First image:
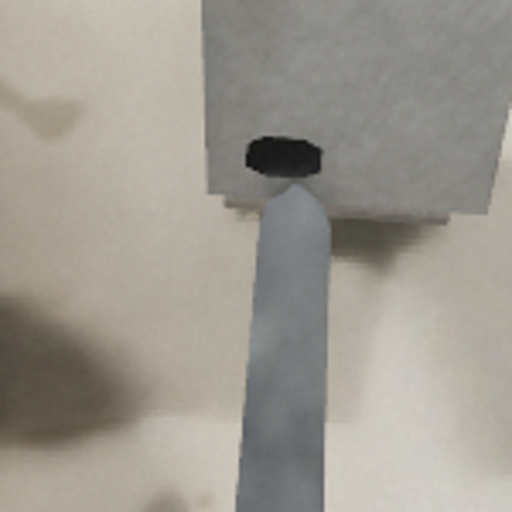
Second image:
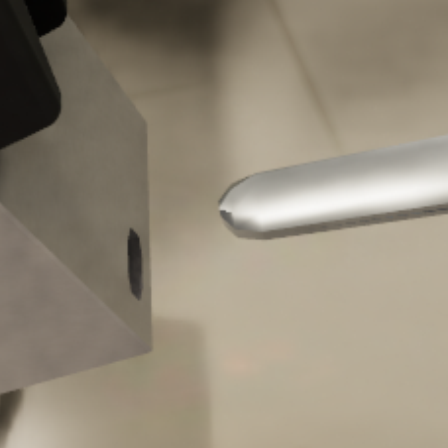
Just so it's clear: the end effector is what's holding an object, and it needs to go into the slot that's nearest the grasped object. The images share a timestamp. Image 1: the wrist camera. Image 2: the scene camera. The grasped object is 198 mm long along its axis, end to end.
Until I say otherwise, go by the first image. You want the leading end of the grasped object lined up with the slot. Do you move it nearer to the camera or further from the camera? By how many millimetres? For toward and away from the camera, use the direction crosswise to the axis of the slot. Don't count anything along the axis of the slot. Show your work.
The first image: leading end at (296, 200), slot at (284, 157)
The second image: leading end at (221, 212), slot at (135, 263)
Let g be the gap along the axis, d the offset away from the first image's camera, and s the offset to the right in the first image
s ≈ 2.4 mm
In the first image it looks 4.3 mm out along the axis: 0.41 g + 0.91 d - 0.01 s = 4.3
In the second image it looks 14.7 mm out along the axis: 0.93 g + 0.29 d + 0.24 s = 14.7
Solving: g = 15.9 mm, d = -2.4 mm
Answer: further, 2.4 mm

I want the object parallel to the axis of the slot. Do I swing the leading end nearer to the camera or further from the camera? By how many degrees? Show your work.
If it were straight, the object would be seen about 26° from end-on
It's seen about 38° from end-on
Its back end leans 38 - 26 = 12° further from the camera, so its leading end points nearer to the camera
Answer: further, 12 deg
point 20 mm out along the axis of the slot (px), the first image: (279, 235)
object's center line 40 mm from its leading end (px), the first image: (284, 433)
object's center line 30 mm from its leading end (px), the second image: (423, 177)
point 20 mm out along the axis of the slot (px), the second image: (253, 226)
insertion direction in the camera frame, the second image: [-0.91, 0.27, 0.32]
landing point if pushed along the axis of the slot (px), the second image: (127, 243)
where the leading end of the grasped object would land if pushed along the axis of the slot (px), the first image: (299, 138)

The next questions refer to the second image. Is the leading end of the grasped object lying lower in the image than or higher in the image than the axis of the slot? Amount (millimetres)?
higher, 3.4 mm

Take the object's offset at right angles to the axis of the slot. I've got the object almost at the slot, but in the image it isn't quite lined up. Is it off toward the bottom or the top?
top
